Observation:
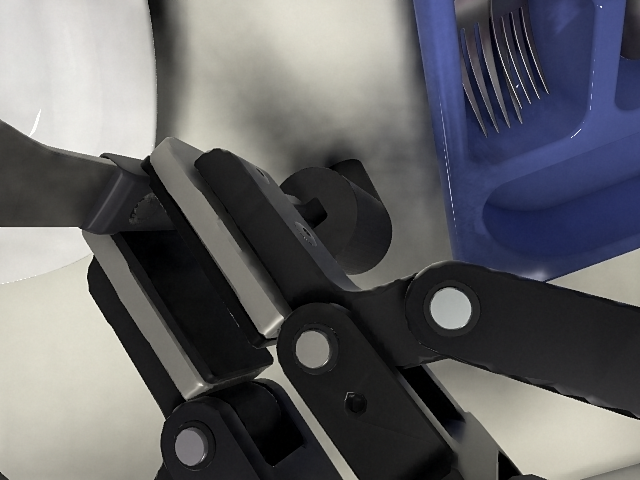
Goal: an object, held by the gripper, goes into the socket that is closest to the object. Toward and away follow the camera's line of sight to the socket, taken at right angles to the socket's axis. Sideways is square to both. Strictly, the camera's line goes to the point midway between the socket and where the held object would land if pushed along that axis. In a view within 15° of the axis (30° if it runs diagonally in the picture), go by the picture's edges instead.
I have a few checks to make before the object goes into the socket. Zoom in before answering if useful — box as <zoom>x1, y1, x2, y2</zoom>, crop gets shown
<zoom>260, 180, 360, 280</zoom>
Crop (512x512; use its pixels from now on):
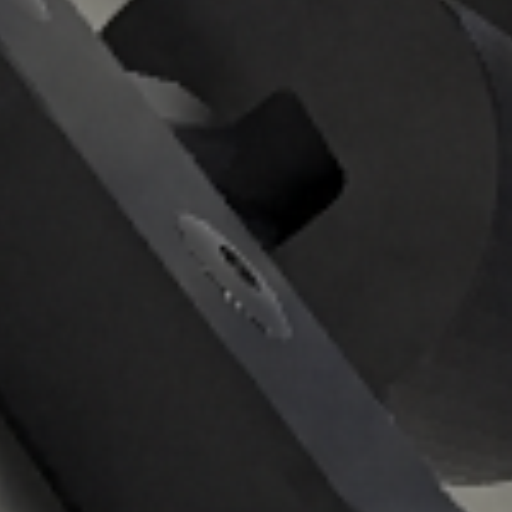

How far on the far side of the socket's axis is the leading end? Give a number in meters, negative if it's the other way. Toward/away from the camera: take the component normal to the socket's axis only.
+0.002

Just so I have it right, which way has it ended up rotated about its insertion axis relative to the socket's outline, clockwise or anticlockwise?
Anticlockwise

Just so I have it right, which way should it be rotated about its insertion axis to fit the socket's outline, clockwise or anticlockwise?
Clockwise

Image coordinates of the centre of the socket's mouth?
(258, 182)

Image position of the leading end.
(177, 155)

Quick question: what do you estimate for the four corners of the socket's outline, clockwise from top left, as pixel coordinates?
(165, 176), (288, 81), (355, 188), (229, 283)

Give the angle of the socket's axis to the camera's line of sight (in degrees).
28°

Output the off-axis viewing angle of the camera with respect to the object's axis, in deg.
16°

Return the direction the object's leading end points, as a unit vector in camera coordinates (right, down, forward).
[0.22, -0.03, 0.98]

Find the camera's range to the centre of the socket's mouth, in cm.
19.7 cm

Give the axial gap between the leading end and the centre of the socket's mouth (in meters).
0.010 m

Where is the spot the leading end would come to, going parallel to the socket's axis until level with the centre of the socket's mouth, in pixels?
(239, 181)
